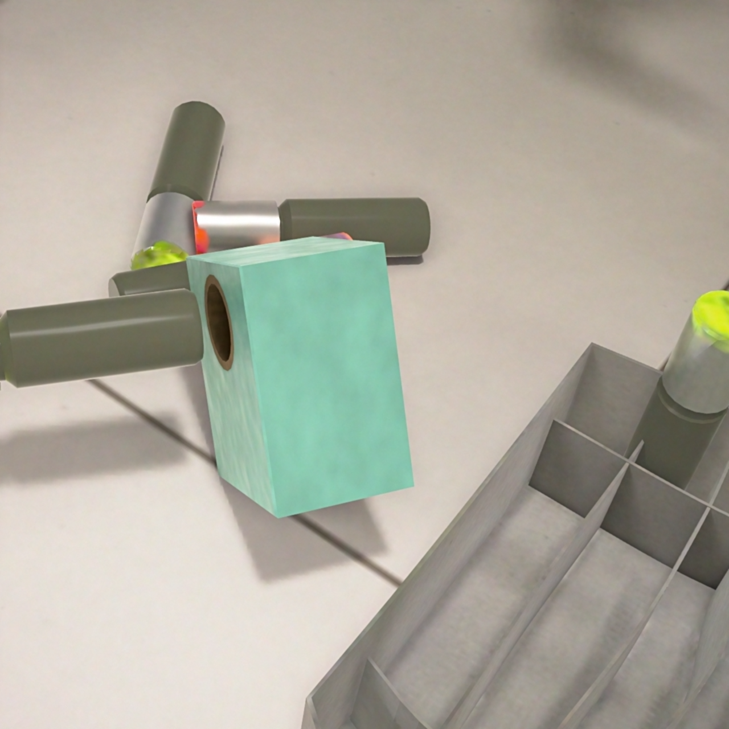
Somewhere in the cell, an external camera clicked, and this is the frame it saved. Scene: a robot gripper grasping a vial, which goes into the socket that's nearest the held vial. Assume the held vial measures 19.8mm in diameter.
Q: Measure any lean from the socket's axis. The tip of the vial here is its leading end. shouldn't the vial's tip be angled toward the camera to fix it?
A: no

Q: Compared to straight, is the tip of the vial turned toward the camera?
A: Yes

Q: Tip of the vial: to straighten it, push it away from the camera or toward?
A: Away

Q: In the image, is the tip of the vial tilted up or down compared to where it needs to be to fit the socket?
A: down

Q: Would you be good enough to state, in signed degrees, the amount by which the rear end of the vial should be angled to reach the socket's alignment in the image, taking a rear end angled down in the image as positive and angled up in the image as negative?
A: +2.7°

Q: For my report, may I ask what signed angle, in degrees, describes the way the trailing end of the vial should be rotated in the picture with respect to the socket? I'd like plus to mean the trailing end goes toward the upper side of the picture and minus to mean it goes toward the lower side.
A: -2.7°
